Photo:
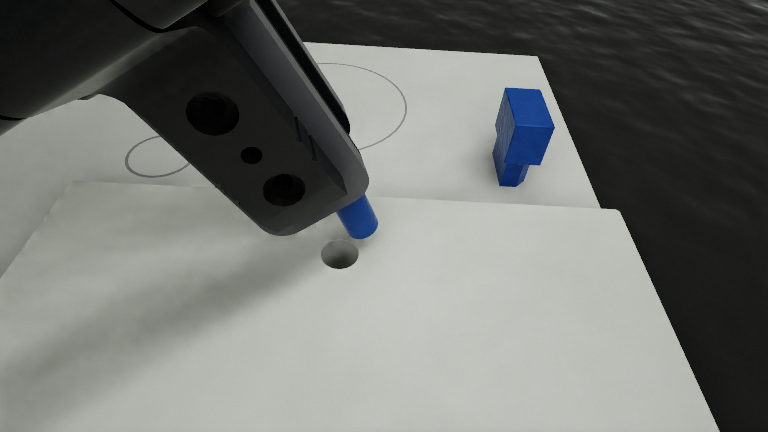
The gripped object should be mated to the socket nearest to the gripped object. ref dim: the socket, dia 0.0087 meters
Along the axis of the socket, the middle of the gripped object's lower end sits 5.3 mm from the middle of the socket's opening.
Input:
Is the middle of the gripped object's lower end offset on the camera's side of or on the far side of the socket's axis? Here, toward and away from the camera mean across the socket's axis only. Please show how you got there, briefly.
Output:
Bottom at [363, 226], socket at [339, 253]
Gap along the axis ≈ 5.3 mm
Pushed straight in, it lands at [362, 241]
Its miss has a component of 12.2 px away from the camera
Scale that way ≈ 3.17 px/mm
Offset = 12.2 / 3.17 = 3.8 mm
Answer: Far side

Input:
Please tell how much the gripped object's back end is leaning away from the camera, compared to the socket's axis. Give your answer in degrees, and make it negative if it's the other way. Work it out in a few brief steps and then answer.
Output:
Bottom at [363, 226]
10 mm back along its center line: [349, 201]
If it were straight, that would be at [364, 196]
The difference has a component of 2.7 px towards the camera
At about 3.15 px/mm, that's 2.7 / 3.15 = 0.9 mm
Its back end leans asin(0.9 / 10) = 5° that way, so its bottom points away from the camera
Answer: -5

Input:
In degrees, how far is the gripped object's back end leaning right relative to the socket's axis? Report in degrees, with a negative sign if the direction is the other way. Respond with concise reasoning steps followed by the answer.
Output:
Bottom at [363, 226]
10 mm back along its center line: [349, 201]
If it were straight, that would be at [364, 196]
The difference has a component of 14.6 px left
At about 4.49 px/mm, that's 14.6 / 4.49 = 3.3 mm
Its back end leans asin(3.3 / 10) = 19° that way, so its bottom points right
Answer: -19

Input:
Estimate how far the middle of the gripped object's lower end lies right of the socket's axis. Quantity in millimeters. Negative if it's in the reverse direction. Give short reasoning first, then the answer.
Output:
Bottom at [363, 226], socket at [339, 253]
Gap along the axis ≈ 5.3 mm
Pushed straight in, it lands at [362, 241]
Its miss has a component of 23.0 px right
Scale that way ≈ 4.11 px/mm
Offset = 23.0 / 4.11 = 5.6 mm
Answer: 5.6
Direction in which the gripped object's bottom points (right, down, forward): [0.27, 0.58, 0.76]
